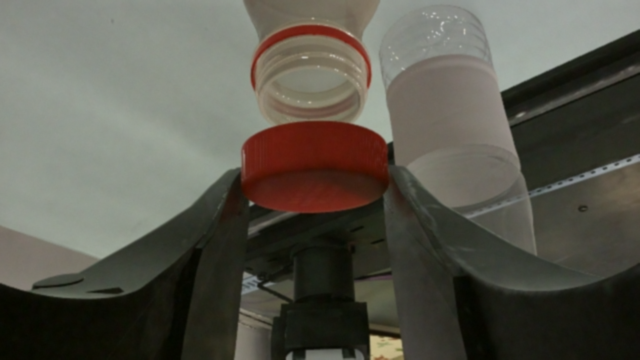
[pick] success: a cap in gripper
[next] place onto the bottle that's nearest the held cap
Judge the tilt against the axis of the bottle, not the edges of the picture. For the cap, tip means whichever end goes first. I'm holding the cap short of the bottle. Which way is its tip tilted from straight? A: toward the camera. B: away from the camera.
A
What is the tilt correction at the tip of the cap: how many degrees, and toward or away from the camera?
13° away from the camera
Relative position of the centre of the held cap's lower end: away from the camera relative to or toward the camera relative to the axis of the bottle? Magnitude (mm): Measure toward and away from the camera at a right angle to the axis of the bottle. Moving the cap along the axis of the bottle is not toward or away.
toward, 10.1 mm
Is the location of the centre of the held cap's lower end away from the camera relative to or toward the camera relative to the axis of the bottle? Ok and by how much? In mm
toward, 10.1 mm
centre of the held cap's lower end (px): (314, 152)
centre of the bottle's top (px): (311, 104)
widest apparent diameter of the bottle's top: 107 px
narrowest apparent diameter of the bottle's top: 71 px
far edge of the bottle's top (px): (312, 138)
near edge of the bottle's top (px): (310, 65)
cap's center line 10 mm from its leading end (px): (315, 186)
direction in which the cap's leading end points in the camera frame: [-0.03, -0.94, 0.34]
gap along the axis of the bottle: 26.4 mm
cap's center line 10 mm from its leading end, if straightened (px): (314, 183)
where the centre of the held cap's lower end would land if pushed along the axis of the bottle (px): (312, 82)
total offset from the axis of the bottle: 10.1 mm
